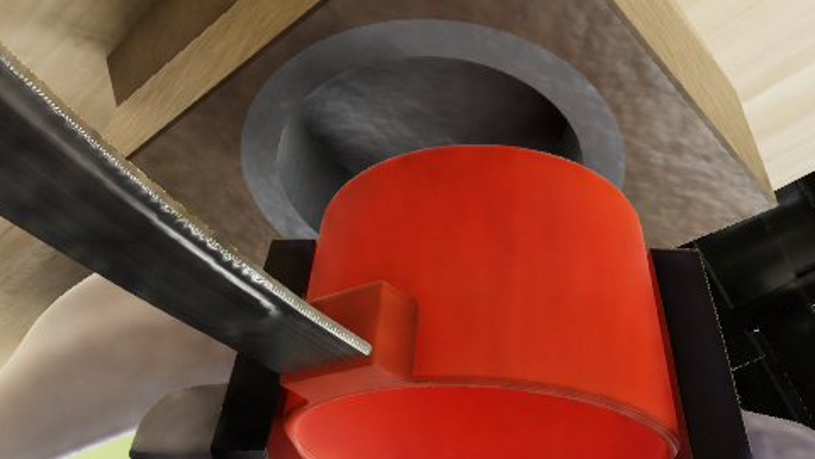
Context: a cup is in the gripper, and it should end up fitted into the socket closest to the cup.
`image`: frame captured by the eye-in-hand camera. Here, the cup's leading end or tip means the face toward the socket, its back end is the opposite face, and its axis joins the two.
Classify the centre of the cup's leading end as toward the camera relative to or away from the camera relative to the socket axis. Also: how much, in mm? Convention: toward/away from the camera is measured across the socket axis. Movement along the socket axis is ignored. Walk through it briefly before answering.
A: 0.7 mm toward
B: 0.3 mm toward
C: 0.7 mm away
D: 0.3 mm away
Leading end at (477, 231), socket at (427, 179)
Gap along the axis ≈ 11.8 mm
Pushed straight in, it lands at (478, 179)
Its miss has a component of 2.9 px toward the camera
Scale that way ≈ 3.96 px/mm
Offset = 2.9 / 3.96 = 0.7 mm
Answer: A
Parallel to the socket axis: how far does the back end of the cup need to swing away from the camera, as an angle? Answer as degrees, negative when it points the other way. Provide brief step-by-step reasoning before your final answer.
If it were straight, the cup would be seen about 50° from end-on
It's seen about 58° from end-on
Its back end leans 58 - 50 = 8° away from the camera, so its leading end points toward the camera
Answer: -8
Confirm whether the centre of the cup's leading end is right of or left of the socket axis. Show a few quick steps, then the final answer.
Leading end at (477, 231), socket at (427, 179)
Gap along the axis ≈ 11.8 mm
Pushed straight in, it lands at (478, 179)
Its miss has a component of 50.4 px right
Scale that way ≈ 5.69 px/mm
Offset = 50.4 / 5.69 = 8.9 mm
Answer: Right
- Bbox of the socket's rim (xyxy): [278, 56, 584, 272]
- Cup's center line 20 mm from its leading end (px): (476, 346)
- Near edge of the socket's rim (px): (429, 55)
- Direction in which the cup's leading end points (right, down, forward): [0.08, -0.79, 0.61]
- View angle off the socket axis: 46 deg
